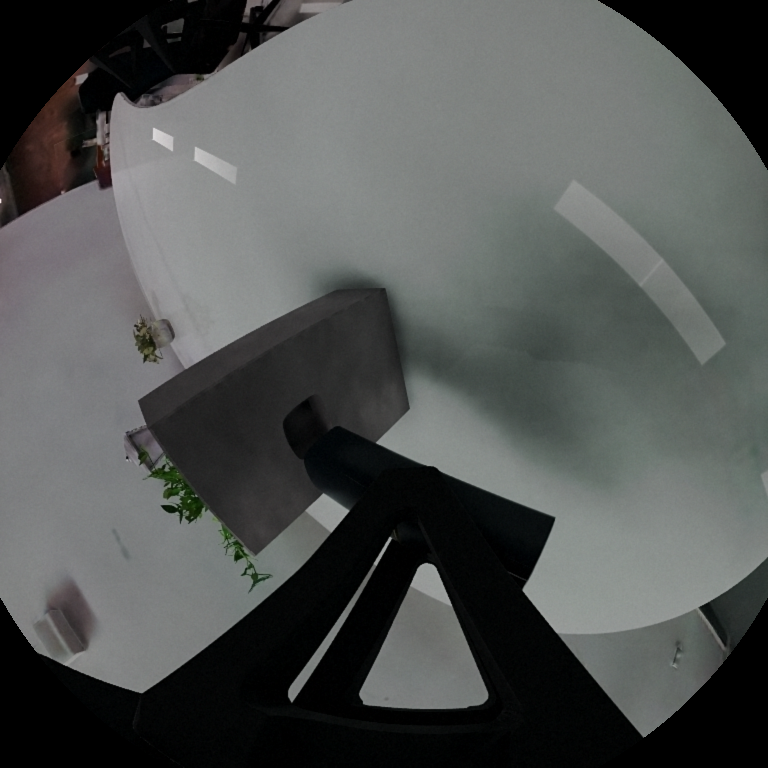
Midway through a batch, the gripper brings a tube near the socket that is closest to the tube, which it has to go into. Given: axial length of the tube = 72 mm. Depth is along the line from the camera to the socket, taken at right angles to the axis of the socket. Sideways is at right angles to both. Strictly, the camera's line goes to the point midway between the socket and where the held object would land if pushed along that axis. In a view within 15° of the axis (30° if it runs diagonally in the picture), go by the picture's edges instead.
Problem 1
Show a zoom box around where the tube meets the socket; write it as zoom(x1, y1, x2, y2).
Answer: zoom(170, 270, 570, 670)
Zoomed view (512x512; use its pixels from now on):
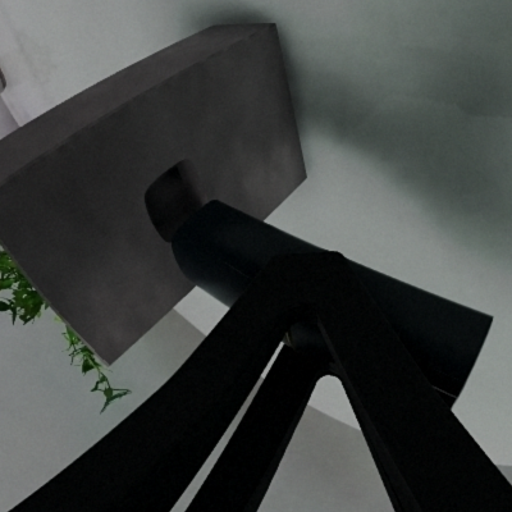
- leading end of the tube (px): x=203, y=243
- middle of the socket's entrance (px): x=178, y=203
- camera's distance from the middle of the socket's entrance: 11.3 cm
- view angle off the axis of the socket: 41.5°
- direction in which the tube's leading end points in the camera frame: [-0.76, -0.23, 0.61]
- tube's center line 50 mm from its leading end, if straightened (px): x=371, y=323
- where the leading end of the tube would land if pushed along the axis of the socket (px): x=174, y=227
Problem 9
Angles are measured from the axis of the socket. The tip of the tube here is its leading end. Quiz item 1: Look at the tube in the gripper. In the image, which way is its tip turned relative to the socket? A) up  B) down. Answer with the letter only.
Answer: A
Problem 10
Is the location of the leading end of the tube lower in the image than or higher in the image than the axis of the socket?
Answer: lower
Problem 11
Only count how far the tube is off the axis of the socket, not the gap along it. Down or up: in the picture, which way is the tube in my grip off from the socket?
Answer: down
